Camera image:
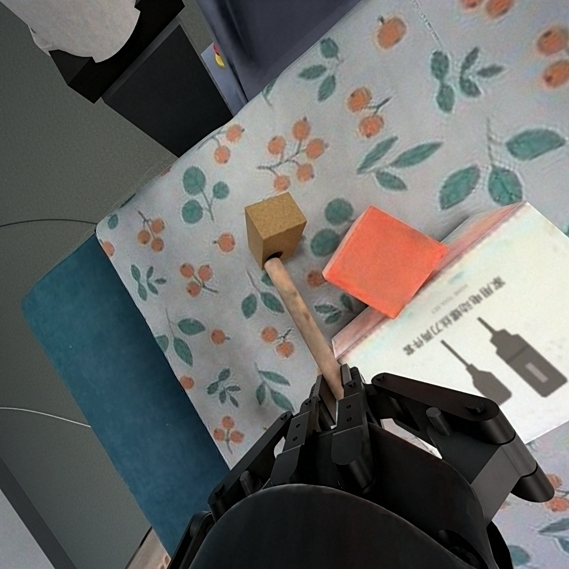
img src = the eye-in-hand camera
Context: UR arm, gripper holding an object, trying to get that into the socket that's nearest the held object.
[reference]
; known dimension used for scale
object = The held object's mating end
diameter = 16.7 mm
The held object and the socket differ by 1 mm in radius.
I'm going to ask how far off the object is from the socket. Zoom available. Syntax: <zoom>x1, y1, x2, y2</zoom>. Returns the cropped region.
<zoom>220, 240, 320, 340</zoom>
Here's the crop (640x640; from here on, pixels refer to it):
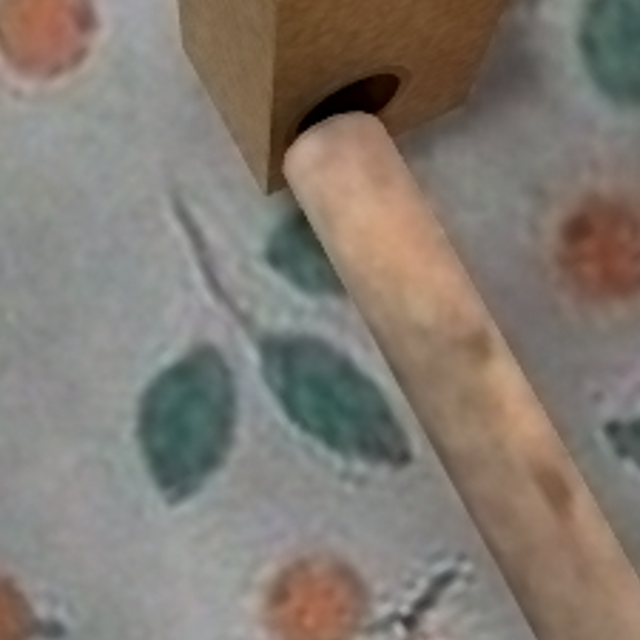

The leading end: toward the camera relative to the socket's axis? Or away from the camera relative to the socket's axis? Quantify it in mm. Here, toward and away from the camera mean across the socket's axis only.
8.3 mm toward

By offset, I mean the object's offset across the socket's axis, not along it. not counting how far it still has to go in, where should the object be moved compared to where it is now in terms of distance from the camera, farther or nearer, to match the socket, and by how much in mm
farther, 8.3 mm

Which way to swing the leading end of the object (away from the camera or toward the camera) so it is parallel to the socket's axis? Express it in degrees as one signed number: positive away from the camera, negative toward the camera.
+2.5

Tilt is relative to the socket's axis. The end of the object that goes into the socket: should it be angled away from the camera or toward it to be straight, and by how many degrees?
Away from the camera, 2.5°

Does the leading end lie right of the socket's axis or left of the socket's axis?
Left

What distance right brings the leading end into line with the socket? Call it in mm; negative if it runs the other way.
+5.2

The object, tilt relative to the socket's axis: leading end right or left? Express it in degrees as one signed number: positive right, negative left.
+0.7

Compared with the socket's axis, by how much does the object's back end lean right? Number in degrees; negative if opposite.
-0.7
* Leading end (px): (320, 127)
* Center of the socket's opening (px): (348, 108)
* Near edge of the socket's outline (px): (338, 89)
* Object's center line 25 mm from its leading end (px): (399, 269)
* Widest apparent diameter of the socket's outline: 117 px
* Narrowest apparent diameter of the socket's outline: 41 px
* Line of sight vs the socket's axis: 69.9°
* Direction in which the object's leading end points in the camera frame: [-0.48, -0.87, 0.15]
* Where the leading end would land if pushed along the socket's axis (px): (310, 108)
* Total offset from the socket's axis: 9.8 mm
